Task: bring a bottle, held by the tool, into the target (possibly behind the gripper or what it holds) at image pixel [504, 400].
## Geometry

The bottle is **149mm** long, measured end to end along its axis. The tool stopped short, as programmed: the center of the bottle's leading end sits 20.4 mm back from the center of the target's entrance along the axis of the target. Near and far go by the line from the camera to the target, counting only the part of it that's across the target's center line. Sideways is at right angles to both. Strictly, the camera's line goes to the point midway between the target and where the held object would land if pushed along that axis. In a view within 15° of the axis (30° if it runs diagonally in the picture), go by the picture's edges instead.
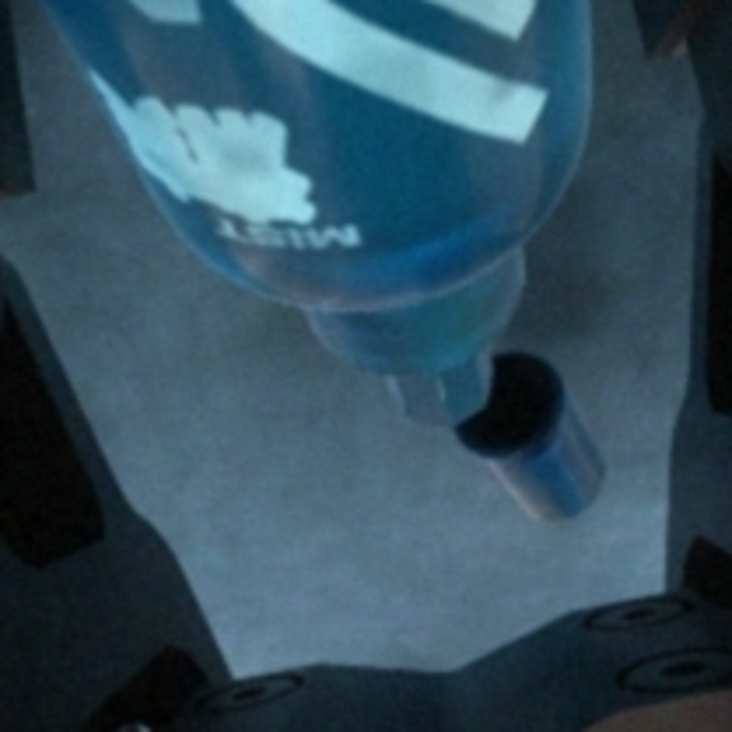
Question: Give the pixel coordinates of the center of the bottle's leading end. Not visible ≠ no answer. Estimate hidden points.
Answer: (442, 381)

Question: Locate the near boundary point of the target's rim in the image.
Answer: (531, 436)

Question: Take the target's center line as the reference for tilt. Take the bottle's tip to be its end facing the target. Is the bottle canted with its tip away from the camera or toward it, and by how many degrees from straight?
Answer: Tip away from the camera, 10°

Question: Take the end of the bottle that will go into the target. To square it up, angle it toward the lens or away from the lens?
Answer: Toward the lens

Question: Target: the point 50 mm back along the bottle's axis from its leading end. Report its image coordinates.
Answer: (369, 127)

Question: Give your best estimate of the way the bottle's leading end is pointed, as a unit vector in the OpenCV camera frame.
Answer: [0.17, 0.60, 0.78]

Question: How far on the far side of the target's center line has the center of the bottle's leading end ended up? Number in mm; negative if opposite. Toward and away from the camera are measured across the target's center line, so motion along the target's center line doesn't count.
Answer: -6.1

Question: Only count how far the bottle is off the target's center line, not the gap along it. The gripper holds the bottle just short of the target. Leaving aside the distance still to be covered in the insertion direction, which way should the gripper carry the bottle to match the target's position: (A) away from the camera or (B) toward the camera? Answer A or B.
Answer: A

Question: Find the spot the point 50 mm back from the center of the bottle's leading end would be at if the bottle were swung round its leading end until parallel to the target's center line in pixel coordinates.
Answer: (250, 131)

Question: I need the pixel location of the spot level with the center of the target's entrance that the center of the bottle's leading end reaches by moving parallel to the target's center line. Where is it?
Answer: (495, 451)

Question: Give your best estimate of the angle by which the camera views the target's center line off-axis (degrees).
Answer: 35°

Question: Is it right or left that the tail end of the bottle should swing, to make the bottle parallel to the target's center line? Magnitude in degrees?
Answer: left, 11°

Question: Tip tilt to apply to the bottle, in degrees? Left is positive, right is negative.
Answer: -11°
